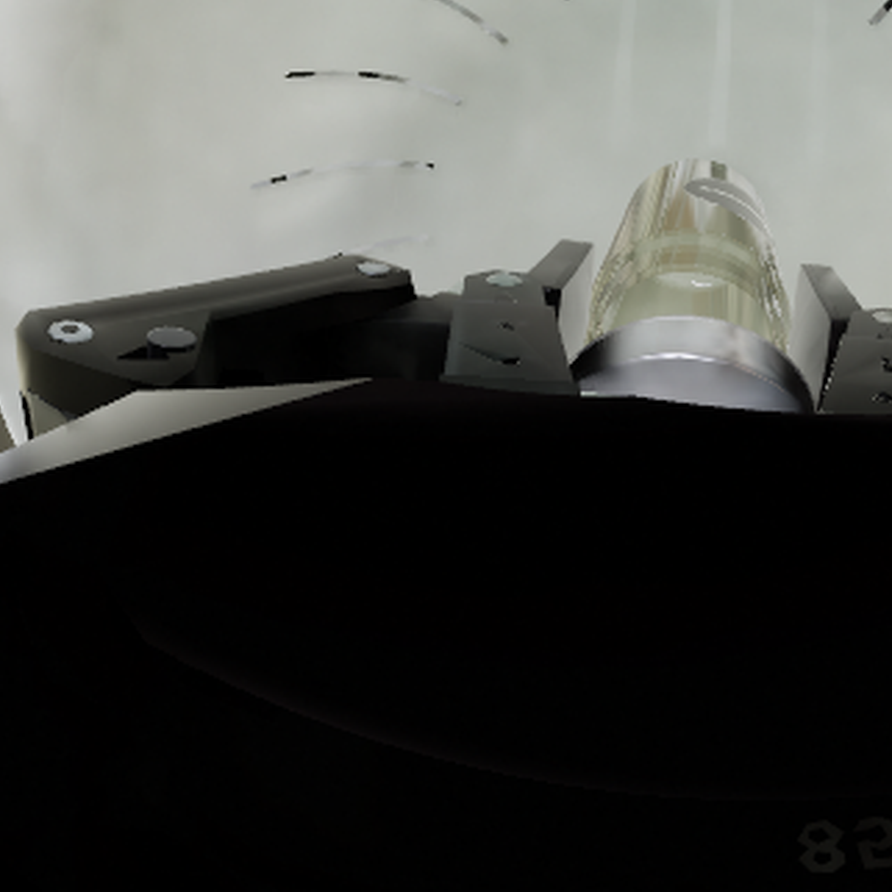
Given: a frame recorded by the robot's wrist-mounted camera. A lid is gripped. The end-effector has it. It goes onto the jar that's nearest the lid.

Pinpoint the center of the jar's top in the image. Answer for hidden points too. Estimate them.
[685, 357]
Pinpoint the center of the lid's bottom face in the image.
[681, 430]
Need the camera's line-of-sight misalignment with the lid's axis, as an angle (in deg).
34
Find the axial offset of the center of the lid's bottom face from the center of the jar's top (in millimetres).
19.1
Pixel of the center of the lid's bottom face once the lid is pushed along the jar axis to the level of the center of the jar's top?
[686, 377]
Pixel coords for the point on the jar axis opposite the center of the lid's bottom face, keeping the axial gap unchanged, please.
[680, 408]
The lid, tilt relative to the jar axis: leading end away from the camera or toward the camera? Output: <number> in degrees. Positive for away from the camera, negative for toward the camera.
-1
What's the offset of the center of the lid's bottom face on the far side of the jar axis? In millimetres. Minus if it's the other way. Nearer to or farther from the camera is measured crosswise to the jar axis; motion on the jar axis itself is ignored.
+4.4
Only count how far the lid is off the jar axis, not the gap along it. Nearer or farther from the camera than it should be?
farther
